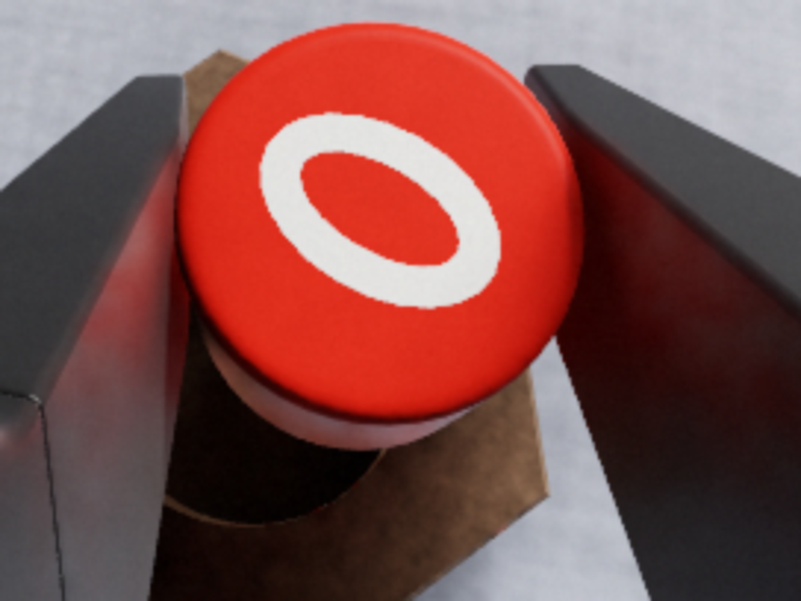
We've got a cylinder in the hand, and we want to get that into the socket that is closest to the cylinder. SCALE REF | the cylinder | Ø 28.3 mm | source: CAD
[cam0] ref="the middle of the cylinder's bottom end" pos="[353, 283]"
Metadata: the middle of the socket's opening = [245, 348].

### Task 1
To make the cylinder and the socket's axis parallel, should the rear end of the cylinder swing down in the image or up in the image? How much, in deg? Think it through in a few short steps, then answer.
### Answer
Leading end at [353, 283]
20 mm back along its center line: [369, 236]
If it were straight, that would be at [361, 241]
The difference has a component of 4.9 px up in the image
At about 13.29 px/mm, that's 4.9 / 13.29 = 0.4 mm
Its rear end leans asin(0.4 / 20) = 1° that way, so its leading end points down in the image
=> down, 1°
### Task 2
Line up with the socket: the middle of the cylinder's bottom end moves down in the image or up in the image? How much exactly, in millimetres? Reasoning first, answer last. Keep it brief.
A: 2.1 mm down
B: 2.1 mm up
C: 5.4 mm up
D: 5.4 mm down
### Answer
Leading end at [353, 283], socket at [245, 348]
Gap along the axis ≈ 0.9 mm
Pushed straight in, it lands at [353, 285]
Its miss has a component of 61.6 px up in the image
Scale that way ≈ 11.38 px/mm
Offset = 61.6 / 11.38 = 5.4 mm
=> D
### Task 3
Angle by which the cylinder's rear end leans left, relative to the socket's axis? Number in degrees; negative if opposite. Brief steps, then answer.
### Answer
Leading end at [353, 283]
20 mm back along its center line: [369, 236]
If it were straight, that would be at [361, 241]
The difference has a component of 8.0 px right
At about 13.42 px/mm, that's 8.0 / 13.42 = 0.6 mm
Its rear end leans asin(0.6 / 20) = 2° that way, so its leading end points left
=> -2
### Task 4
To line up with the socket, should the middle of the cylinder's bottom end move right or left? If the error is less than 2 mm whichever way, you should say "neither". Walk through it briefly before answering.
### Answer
Leading end at [353, 283], socket at [245, 348]
Gap along the axis ≈ 0.9 mm
Pushed straight in, it lands at [353, 285]
Its miss has a component of 109.0 px right
Scale that way ≈ 11.23 px/mm
Offset = 109.0 / 11.23 = 9.7 mm
=> left
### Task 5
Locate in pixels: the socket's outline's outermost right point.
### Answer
[414, 346]
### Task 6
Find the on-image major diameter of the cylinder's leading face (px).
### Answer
326 px
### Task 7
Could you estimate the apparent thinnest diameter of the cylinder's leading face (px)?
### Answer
314 px
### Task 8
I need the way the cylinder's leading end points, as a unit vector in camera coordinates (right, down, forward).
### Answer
[0.04, 0.36, 0.93]
